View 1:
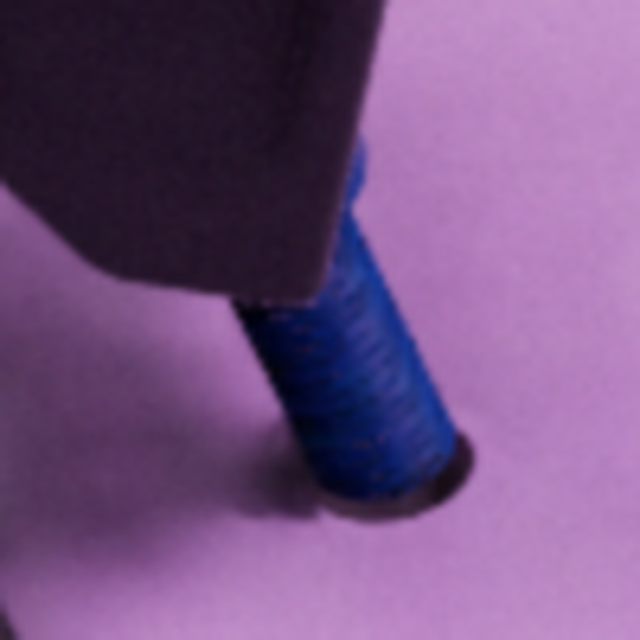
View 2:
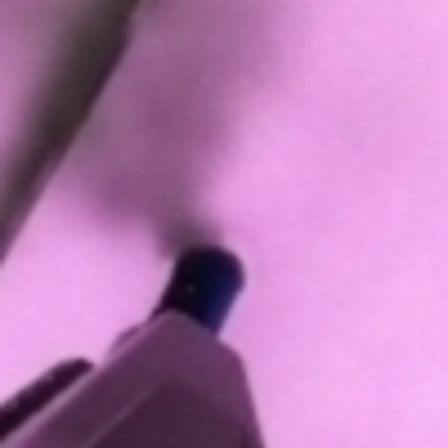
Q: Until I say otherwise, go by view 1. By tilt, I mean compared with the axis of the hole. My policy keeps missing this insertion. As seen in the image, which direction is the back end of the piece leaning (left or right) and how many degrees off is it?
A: Left, 10 degrees

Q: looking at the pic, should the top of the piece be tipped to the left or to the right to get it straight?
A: right
